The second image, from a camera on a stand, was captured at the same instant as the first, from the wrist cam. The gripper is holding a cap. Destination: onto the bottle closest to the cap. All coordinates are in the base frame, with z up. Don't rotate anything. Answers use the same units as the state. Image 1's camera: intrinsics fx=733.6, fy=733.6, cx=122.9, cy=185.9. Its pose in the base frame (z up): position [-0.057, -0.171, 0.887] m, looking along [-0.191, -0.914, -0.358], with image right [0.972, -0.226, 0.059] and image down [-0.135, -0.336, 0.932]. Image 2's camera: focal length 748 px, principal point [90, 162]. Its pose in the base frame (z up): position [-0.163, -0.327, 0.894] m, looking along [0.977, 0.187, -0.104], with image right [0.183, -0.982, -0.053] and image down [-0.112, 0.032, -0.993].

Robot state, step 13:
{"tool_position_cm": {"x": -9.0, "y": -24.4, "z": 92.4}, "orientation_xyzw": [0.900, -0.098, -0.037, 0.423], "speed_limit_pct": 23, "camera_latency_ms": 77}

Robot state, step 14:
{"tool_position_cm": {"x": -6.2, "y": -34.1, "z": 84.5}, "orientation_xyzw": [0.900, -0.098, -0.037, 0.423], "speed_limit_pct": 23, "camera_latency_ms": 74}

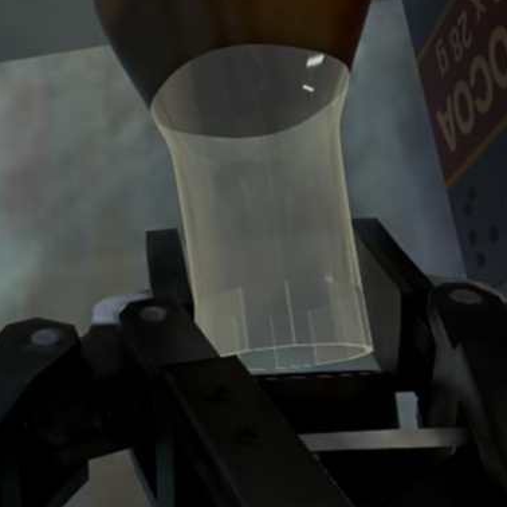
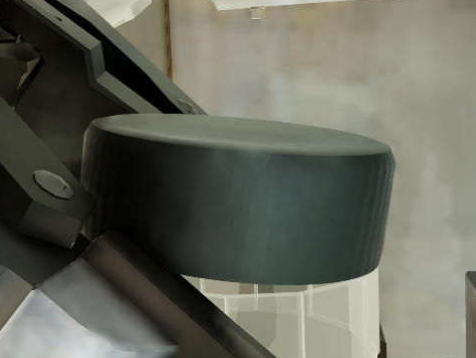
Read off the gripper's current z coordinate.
84.5

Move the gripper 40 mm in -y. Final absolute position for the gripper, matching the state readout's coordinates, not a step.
{"x": -6.2, "y": -38.1, "z": 84.5}

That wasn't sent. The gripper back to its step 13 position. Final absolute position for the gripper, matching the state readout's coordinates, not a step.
{"x": -9.0, "y": -24.4, "z": 92.4}
